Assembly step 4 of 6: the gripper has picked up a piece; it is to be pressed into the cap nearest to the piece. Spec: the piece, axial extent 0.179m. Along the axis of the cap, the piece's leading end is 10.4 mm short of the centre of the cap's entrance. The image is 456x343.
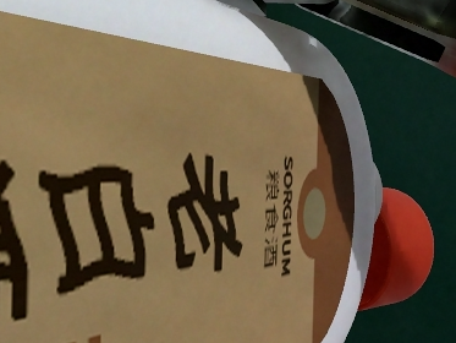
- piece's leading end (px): [333, 192]
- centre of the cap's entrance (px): [343, 250]
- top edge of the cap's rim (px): [339, 192]
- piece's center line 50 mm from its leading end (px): [223, 202]
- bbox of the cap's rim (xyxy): [301, 193, 388, 307]
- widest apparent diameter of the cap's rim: 115 px
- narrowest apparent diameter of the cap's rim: 87 px
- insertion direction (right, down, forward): [0.62, 0.00, 0.78]
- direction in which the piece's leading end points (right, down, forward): [0.34, 0.00, 0.94]
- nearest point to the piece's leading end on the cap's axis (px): [313, 253]
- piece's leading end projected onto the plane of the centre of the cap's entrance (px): [362, 191]
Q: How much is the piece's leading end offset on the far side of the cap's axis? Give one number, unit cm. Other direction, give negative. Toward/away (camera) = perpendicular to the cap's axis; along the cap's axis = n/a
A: -0.7
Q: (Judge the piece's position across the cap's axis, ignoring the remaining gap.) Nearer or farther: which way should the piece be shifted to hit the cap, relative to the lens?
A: Farther
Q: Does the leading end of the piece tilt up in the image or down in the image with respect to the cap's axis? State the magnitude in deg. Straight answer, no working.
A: up, 2°
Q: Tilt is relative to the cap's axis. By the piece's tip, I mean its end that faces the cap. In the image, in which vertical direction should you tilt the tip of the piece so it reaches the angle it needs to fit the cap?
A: Down
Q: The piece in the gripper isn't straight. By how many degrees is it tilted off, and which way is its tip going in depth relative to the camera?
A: 18°, tip away from the camera
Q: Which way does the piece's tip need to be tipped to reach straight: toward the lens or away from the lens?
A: Toward the lens, by 18°.
